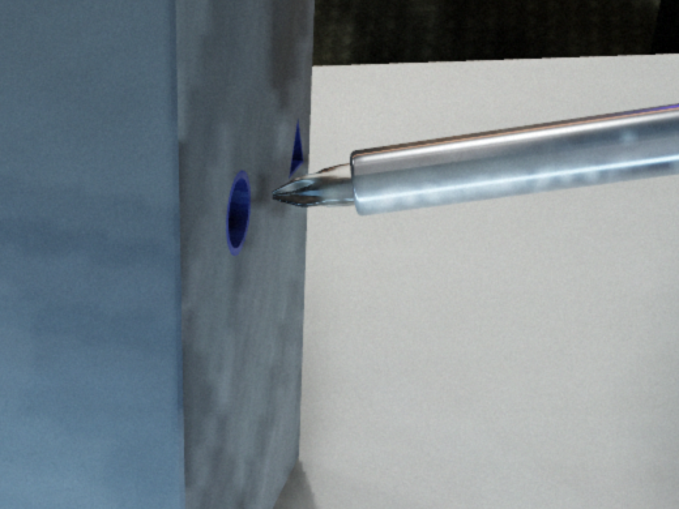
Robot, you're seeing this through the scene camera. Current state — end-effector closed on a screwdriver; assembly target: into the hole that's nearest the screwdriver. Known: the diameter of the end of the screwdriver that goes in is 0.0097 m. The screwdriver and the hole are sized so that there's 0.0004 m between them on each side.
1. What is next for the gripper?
Swing the screwdriver's rear end 13° down in the image and 5° closer to the camera, pivoting on its leading end. Move the screwdriver 3 mm down in the image and 4 mm closer to the camera. Then slide it straight in.
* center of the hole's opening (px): (238,213)
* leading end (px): (272,195)
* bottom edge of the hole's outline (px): (235,248)
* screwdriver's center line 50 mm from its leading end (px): (625,146)
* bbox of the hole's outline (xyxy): [228, 177, 248, 248]
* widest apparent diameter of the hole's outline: 71 px
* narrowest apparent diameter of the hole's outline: 19 px
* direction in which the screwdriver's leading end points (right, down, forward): [-0.97, 0.10, 0.22]
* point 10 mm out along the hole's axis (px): (305,219)
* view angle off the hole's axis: 74°
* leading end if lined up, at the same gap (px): (263,215)
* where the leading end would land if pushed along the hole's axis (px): (247,193)
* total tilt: 14°
